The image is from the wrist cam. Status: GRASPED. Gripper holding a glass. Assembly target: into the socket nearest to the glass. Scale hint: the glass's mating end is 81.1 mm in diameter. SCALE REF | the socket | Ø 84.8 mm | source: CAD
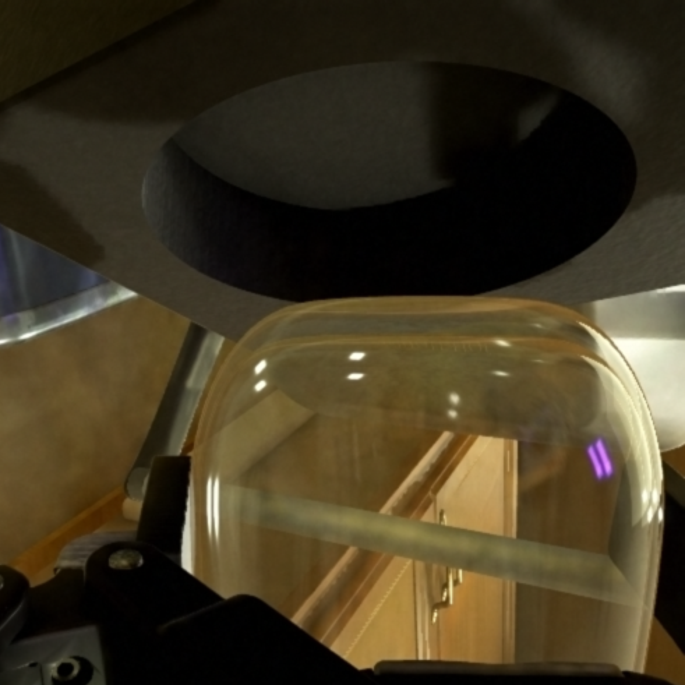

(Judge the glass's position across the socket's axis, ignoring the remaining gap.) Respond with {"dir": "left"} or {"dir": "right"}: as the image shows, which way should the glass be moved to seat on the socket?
{"dir": "left"}

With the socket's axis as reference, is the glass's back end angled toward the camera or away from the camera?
Away

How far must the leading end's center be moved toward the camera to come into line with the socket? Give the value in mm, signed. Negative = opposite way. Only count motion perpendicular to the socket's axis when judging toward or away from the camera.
6.4

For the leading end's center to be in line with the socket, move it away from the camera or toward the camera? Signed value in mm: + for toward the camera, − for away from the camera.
6.4

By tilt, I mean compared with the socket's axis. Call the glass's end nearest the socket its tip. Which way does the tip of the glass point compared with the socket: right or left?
Right

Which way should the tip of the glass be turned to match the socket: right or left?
Left
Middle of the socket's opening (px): (377, 217)
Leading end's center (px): (418, 304)
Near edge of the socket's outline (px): (369, 62)
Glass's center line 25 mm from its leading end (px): (414, 441)
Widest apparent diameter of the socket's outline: 493 px
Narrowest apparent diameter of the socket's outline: 244 px
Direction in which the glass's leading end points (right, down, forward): [0.01, -1.00, -0.10]
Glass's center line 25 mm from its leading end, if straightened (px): (419, 438)
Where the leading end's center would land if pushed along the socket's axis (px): (418, 232)
